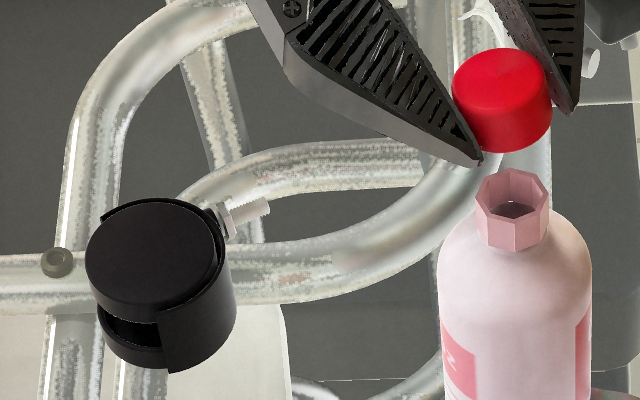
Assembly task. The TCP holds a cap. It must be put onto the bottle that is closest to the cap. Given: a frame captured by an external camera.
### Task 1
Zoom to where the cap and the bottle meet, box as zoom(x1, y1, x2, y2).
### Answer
zoom(400, 20, 640, 260)
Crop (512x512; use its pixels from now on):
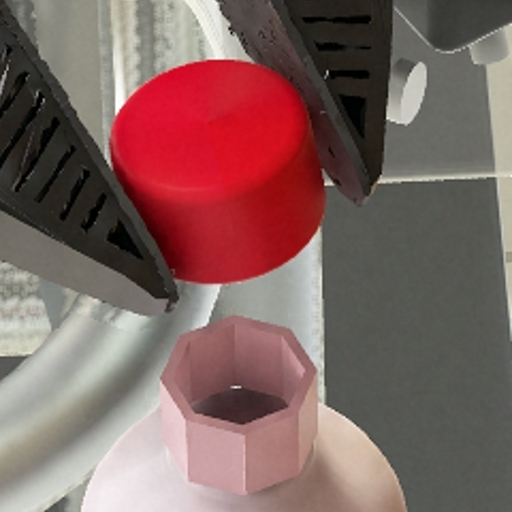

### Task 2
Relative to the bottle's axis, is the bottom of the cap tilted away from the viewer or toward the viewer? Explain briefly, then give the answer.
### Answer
If it were straight, the cap would be seen about 42° from end-on
It's seen about 45° from end-on
Its back end leans 45 - 42 = 3° away from the viewer, so its bottom points toward the viewer
Answer: Toward

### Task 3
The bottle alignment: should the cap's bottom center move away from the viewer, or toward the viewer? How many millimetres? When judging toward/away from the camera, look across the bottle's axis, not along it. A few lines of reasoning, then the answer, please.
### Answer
Bottom at (226, 216), bottle at (239, 373)
Gap along the axis ≈ 26.0 mm
Pushed straight on, it lands at (231, 359)
Its miss has a component of 14.6 px away from the viewer
Scale that way ≈ 6.34 px/mm
Offset = 14.6 / 6.34 = 2.3 mm
Answer: 2.3 mm toward

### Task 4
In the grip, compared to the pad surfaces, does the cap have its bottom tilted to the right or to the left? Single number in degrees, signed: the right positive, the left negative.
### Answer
-2

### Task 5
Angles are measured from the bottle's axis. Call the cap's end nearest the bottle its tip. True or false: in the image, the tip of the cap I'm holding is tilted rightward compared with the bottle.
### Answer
True

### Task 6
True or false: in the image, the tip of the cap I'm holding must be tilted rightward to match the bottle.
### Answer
False

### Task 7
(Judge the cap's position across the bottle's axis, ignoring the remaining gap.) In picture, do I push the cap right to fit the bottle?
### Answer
Yes

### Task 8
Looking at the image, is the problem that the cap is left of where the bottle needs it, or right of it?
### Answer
It's left of it.
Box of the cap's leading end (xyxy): [125, 144, 327, 291]
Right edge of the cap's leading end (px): (327, 204)
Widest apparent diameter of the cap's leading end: 204 px
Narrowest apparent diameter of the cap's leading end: 143 px
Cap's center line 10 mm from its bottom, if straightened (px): (223, 159)
